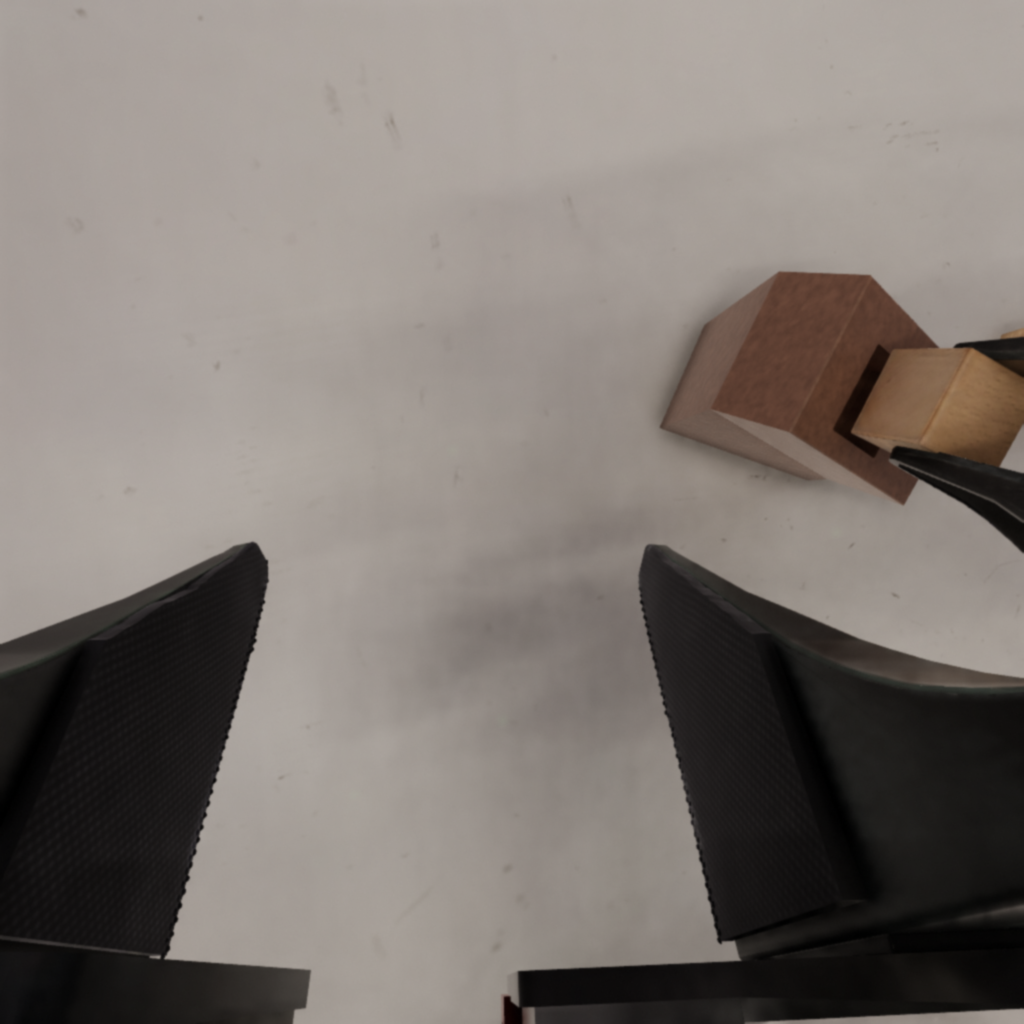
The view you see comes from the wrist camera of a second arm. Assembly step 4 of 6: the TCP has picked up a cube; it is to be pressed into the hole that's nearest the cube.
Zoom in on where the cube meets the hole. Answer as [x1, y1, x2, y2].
[764, 260, 1024, 520]
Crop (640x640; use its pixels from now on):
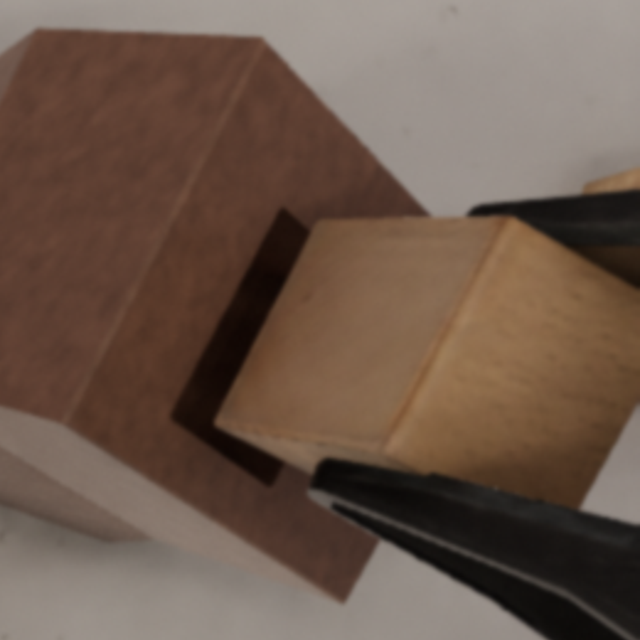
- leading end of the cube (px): [343, 365]
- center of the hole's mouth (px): [275, 354]
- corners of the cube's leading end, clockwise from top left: [315, 217], [476, 306], [369, 504], [209, 425]
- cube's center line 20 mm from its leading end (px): [466, 377]
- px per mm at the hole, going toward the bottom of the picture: 7.2
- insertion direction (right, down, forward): [-0.46, -0.35, 0.81]
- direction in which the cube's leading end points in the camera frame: [-0.17, -0.24, 0.96]
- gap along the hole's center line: 11.0 mm
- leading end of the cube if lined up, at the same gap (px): [349, 370]
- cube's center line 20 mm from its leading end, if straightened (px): [495, 398]
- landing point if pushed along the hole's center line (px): [269, 349]

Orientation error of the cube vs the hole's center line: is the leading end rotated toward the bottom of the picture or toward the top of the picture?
down

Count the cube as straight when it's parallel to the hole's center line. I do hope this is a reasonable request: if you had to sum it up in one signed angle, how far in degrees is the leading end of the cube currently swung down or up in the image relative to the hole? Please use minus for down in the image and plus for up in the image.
-5°

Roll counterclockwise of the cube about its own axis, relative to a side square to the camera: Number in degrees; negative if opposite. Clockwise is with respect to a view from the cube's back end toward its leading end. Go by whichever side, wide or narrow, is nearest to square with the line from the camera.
-18

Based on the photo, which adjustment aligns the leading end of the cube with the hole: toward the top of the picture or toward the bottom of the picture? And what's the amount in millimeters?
0.5 mm down

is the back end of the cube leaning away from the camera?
no

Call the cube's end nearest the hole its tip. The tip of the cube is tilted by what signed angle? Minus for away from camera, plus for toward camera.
-19°
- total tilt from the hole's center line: 20°
